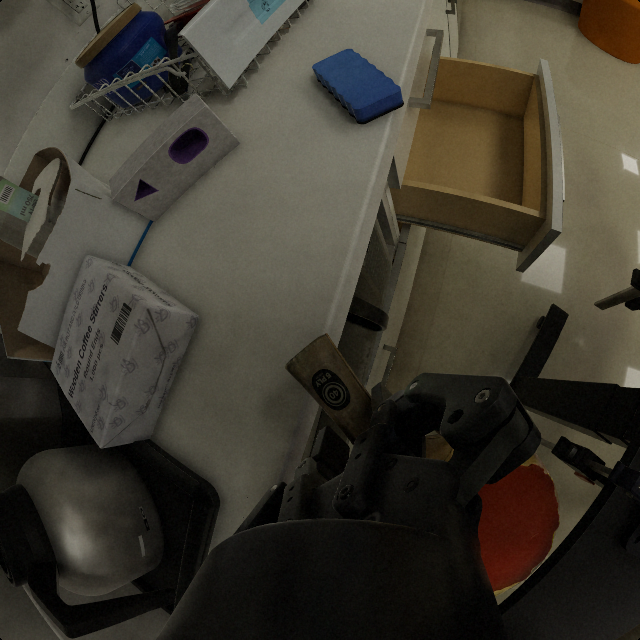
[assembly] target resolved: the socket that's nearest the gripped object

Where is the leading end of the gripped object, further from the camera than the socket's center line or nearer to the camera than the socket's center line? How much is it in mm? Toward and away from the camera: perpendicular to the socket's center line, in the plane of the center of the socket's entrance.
0.2 mm nearer
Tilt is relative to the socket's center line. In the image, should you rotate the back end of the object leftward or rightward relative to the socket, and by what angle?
Leftward, 5.6°
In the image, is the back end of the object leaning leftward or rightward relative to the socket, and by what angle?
Rightward, 5.6°
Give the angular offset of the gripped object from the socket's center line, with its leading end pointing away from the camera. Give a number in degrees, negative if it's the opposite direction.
-7.5
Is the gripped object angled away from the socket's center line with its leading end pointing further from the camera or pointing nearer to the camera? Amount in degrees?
7.5 degrees nearer
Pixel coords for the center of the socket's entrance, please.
(188, 146)
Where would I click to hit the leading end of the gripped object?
(305, 349)
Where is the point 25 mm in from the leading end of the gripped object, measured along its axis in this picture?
(329, 382)
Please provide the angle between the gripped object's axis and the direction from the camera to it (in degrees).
83.3
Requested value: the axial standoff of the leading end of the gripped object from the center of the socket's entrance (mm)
242.7
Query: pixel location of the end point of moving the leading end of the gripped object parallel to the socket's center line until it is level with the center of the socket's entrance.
(188, 146)
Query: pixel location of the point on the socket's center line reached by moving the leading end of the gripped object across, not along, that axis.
(305, 349)
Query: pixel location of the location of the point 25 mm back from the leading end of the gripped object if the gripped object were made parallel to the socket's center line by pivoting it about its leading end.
(326, 384)
